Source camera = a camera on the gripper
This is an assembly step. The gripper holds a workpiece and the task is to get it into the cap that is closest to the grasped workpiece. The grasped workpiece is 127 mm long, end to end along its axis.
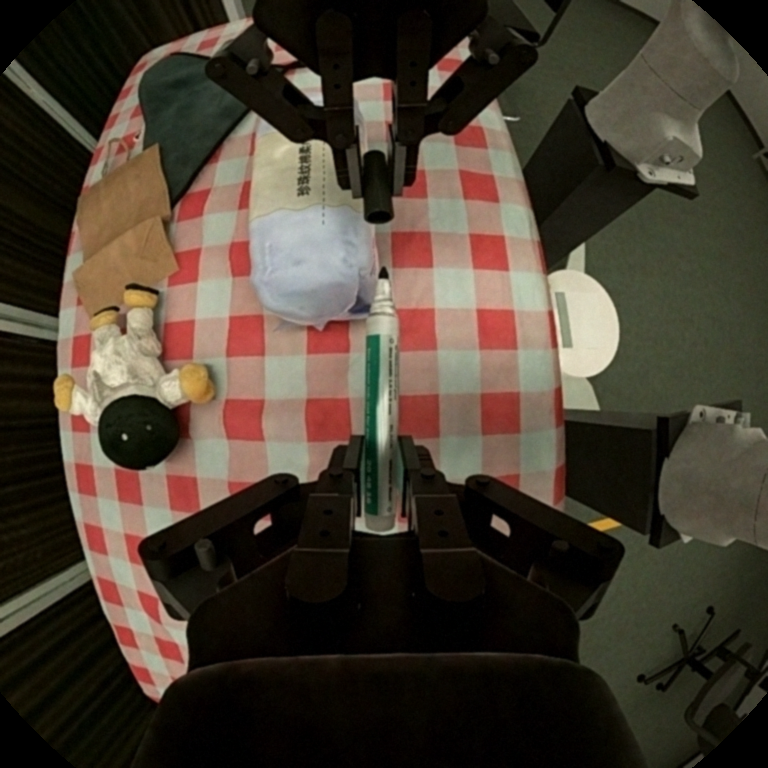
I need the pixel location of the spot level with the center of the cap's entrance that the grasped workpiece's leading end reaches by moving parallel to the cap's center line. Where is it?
(379, 214)

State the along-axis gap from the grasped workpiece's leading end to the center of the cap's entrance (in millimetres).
30.3 mm

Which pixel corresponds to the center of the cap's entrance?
(379, 217)

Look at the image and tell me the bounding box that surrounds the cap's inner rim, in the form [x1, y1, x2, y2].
[367, 211, 391, 222]

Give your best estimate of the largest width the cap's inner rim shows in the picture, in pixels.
24 px

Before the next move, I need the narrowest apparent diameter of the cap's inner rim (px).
11 px

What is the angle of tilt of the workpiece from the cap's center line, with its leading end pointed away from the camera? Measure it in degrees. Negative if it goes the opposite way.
0

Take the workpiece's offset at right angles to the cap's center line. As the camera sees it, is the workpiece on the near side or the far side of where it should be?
the near side

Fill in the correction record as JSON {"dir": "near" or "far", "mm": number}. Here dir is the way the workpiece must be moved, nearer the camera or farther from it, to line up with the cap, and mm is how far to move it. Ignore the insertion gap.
{"dir": "far", "mm": 3.0}

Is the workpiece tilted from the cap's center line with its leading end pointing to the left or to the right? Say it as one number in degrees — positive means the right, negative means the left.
5

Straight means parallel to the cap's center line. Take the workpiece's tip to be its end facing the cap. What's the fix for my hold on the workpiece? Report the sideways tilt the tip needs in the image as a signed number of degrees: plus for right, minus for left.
-5°

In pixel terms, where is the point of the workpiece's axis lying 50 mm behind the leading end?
(382, 368)

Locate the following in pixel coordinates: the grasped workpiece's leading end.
(383, 266)
